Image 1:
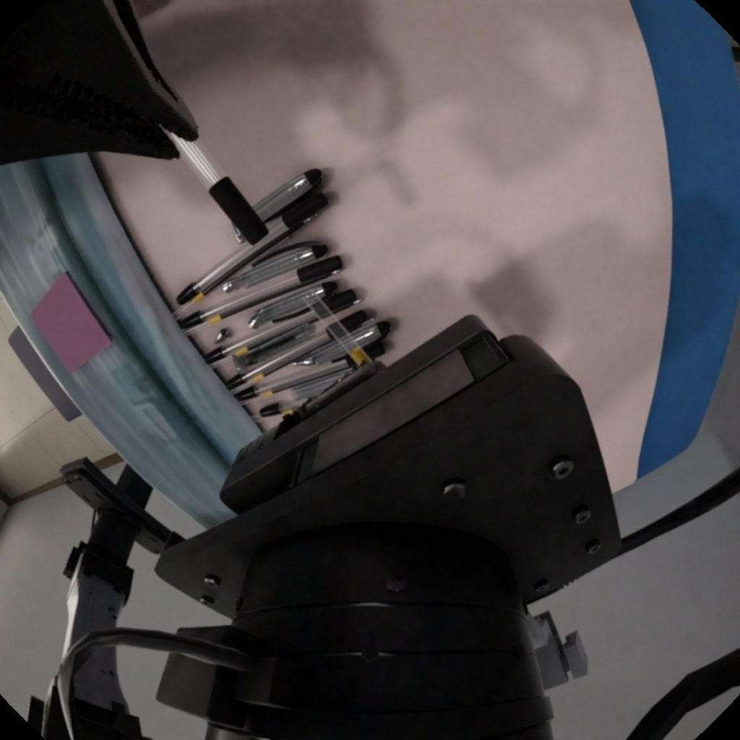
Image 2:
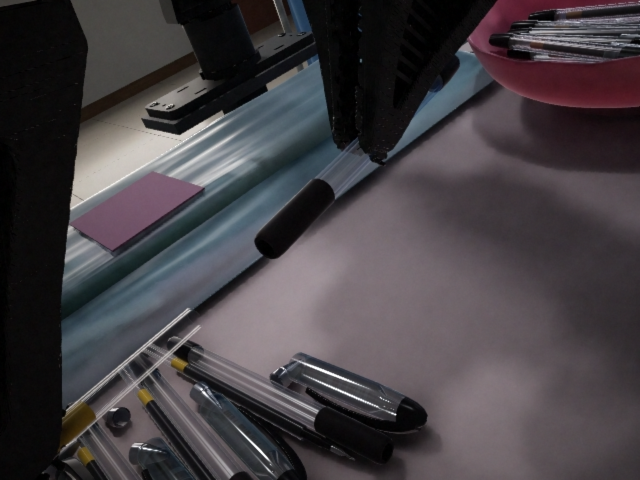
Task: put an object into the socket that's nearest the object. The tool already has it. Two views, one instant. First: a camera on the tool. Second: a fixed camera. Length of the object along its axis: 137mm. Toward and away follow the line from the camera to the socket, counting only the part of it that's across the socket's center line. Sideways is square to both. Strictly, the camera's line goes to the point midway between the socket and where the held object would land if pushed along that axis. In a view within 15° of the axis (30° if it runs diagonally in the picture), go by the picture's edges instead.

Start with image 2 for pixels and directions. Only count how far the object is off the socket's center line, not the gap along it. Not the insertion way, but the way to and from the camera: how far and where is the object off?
2.8 mm too close to the camera
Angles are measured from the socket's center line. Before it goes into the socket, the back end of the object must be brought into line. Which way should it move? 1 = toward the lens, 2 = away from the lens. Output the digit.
2
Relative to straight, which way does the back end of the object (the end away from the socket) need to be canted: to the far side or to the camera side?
Far side
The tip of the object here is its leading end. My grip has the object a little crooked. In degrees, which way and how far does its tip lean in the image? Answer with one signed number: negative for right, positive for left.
-6.1°
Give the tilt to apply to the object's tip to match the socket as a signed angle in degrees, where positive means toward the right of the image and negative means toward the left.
-6.1°
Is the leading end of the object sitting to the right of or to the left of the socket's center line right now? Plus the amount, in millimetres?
left, 1.5 mm
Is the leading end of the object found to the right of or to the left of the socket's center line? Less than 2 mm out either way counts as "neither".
neither
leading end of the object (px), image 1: (307, 294)
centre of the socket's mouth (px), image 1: (260, 239)
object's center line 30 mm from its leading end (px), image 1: (353, 349)
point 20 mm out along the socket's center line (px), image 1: (292, 276)
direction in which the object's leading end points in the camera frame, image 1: [-0.60, -0.72, -0.36]
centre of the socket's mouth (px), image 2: (265, 247)
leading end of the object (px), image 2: (194, 317)
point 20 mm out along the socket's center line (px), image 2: (219, 299)
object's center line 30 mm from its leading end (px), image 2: (91, 406)
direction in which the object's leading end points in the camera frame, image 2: [0.53, -0.49, 0.69]
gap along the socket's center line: 28.9 mm
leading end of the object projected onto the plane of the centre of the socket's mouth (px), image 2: (265, 240)
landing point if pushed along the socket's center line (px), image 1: (261, 239)
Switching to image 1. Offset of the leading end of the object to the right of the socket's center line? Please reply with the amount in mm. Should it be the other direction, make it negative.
+0.3
